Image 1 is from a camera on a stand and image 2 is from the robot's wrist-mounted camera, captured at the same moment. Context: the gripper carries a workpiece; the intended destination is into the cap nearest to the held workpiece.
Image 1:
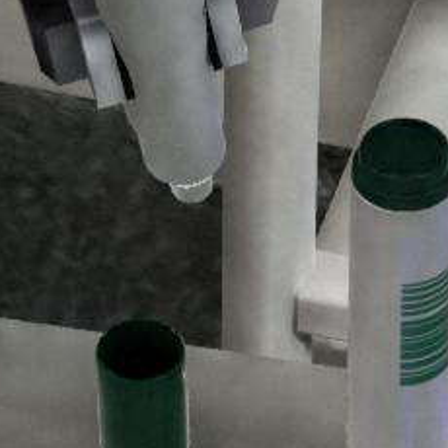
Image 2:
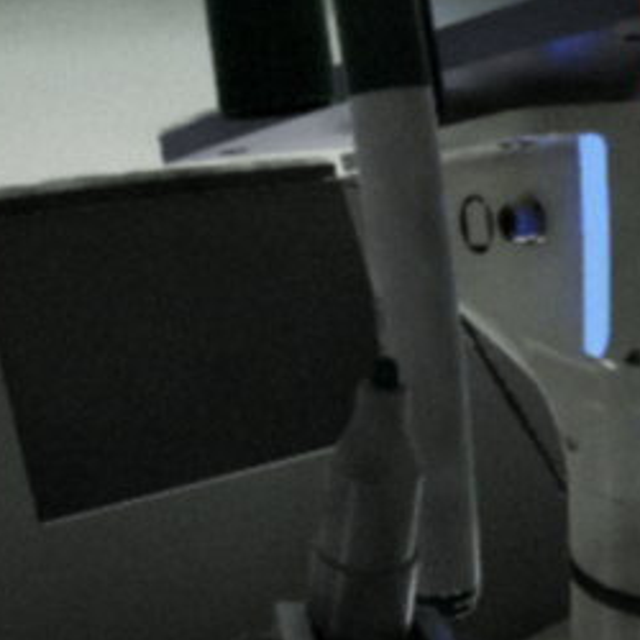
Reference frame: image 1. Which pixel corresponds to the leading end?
(195, 198)
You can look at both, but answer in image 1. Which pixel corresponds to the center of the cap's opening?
(140, 350)
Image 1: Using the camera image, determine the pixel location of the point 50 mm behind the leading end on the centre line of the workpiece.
(161, 39)
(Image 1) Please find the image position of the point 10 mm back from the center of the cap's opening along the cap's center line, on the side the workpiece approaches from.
(140, 310)
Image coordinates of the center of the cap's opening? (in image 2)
(279, 108)
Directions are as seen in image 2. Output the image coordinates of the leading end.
(386, 357)
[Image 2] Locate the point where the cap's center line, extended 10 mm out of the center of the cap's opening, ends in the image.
(290, 181)
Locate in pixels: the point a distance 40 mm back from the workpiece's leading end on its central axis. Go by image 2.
(361, 602)
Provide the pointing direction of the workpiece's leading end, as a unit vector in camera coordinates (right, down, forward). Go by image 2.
[0.02, -0.91, -0.41]
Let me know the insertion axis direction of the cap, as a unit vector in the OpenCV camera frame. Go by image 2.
[-0.15, -0.97, -0.21]
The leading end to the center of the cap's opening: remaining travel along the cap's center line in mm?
35.6 mm
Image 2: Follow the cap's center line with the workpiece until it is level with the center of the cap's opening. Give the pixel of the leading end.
(350, 100)
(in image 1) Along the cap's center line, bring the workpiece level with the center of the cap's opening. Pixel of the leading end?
(195, 342)
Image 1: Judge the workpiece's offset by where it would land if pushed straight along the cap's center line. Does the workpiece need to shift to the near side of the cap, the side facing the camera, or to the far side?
near
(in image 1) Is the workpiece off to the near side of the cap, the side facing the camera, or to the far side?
far
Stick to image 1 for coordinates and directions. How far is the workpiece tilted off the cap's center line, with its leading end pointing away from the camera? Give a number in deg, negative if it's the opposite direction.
14
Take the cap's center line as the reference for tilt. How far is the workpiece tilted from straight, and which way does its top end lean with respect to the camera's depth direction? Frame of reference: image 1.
14 degrees, top end toward the camera
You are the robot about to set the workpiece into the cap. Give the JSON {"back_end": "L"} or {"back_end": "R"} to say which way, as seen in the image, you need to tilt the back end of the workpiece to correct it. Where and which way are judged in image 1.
{"back_end": "R"}
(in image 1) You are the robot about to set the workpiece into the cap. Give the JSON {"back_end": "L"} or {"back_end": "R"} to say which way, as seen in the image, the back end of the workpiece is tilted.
{"back_end": "L"}
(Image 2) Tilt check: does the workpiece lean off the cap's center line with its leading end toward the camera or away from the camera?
toward
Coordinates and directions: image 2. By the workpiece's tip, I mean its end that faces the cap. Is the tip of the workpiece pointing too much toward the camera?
Yes
